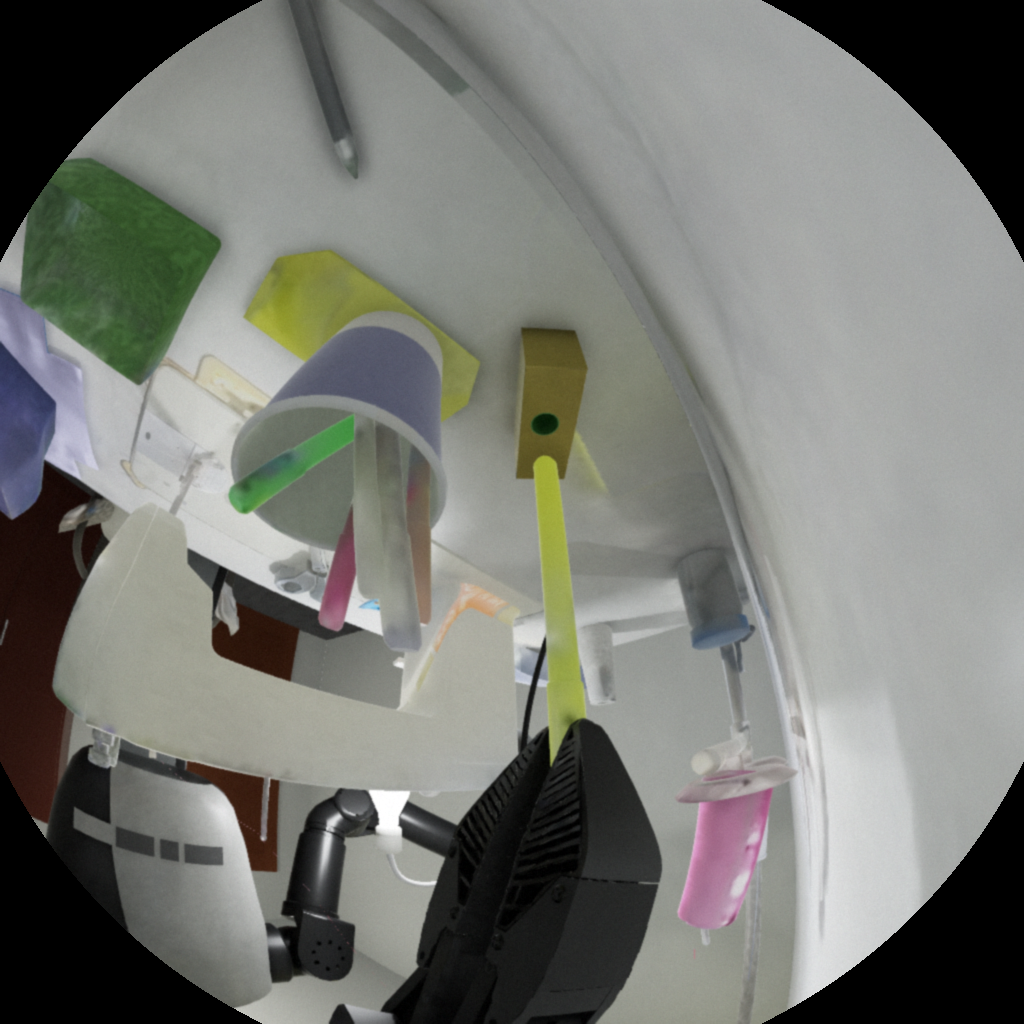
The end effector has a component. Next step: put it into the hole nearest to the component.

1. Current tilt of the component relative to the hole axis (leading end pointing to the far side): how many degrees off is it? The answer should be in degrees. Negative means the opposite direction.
1
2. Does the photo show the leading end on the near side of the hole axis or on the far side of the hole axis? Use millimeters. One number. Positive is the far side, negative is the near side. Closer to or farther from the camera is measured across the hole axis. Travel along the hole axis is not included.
4.2
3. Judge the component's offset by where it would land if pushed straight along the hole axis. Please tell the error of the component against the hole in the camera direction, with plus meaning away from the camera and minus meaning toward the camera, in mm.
+4.2 mm
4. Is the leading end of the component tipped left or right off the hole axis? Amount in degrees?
0°
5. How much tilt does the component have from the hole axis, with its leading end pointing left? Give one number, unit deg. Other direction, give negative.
0
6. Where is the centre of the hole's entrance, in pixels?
(545, 424)
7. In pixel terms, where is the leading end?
(544, 461)
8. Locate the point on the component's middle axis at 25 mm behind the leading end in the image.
(548, 502)
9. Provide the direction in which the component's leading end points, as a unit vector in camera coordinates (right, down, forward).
[-0.02, -0.80, 0.60]
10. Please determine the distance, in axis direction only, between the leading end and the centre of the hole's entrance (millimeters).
21.2
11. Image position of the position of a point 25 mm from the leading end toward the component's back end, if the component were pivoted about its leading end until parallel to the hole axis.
(548, 503)
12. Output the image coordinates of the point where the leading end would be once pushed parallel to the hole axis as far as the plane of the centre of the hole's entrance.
(540, 431)
